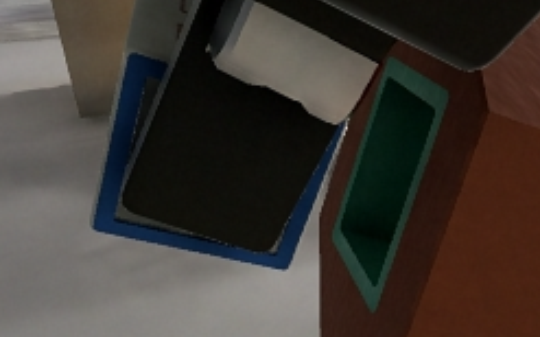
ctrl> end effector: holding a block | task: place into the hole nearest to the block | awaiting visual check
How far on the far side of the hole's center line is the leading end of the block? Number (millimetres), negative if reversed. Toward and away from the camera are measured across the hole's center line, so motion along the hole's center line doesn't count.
-3.3
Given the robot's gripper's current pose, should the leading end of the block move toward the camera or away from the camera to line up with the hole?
away
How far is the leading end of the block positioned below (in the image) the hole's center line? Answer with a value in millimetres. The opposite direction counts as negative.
-1.3
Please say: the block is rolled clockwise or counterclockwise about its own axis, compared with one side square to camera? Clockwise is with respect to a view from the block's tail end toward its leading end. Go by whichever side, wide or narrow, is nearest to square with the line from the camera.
clockwise
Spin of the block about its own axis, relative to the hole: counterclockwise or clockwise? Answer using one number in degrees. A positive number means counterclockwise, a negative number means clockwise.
-18
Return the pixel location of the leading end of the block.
x=312, y=148
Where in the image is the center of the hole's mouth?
x=381, y=176
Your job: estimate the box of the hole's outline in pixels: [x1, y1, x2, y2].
[338, 75, 437, 289]
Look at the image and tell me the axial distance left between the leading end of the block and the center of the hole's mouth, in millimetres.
13.7
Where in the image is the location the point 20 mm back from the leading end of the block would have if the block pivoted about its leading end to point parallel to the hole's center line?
x=187, y=112
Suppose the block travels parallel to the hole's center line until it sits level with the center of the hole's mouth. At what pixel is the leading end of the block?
x=389, y=170
